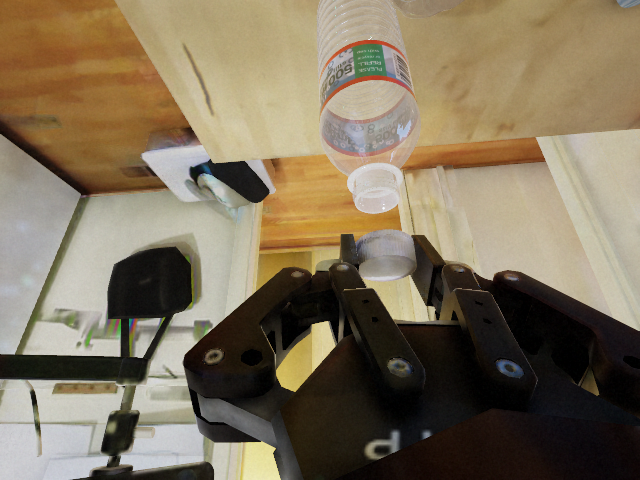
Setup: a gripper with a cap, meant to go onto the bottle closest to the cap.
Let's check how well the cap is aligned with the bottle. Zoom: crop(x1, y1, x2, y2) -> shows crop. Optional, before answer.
crop(320, 180, 440, 300)
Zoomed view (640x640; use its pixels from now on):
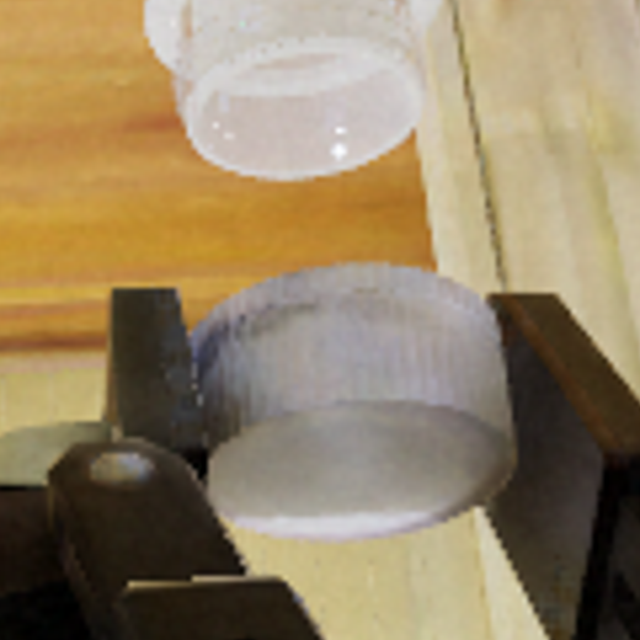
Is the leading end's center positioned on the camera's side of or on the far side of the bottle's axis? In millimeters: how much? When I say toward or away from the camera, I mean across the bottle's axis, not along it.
Far side, 0.6 mm
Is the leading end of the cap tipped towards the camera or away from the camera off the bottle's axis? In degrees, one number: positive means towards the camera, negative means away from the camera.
-5
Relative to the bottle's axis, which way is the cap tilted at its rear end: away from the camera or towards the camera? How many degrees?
Towards, 5°
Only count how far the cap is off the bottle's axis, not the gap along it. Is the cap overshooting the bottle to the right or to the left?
right
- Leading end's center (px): (339, 346)
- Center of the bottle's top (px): (304, 117)
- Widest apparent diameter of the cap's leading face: 315 px
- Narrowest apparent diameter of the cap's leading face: 158 px
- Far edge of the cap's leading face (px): (347, 420)
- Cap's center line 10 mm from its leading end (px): (349, 435)
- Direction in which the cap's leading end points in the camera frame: [0.01, -0.84, 0.54]
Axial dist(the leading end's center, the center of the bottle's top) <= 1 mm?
No
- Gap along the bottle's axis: 26.9 mm
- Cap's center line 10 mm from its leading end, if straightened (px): (349, 439)
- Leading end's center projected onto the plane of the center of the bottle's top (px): (313, 119)
